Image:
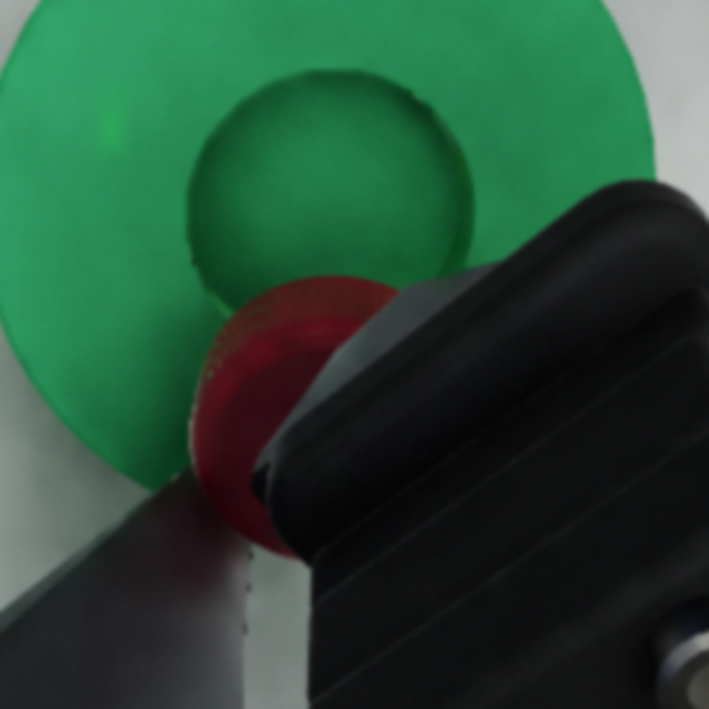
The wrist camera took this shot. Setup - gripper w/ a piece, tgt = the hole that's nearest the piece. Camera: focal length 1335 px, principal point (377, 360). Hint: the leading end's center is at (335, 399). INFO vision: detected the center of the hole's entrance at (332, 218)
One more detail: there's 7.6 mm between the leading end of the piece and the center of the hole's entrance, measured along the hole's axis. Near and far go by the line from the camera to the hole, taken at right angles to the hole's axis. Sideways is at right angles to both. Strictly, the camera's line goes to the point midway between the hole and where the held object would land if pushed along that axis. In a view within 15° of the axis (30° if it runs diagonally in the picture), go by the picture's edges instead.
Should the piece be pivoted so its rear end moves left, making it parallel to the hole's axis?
No

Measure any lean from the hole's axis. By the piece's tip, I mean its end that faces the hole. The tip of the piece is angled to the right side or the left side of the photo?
It is angled to the right side.

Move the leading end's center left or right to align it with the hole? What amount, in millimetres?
Right, 10.1 mm

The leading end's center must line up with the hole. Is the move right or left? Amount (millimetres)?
Right, 10.1 mm

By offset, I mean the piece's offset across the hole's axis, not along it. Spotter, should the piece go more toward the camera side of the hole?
Yes

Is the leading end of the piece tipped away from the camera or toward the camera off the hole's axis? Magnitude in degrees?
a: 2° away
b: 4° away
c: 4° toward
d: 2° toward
c

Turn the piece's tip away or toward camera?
away
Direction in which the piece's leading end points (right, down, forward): [0.00, -0.46, 0.89]
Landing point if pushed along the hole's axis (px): (325, 378)
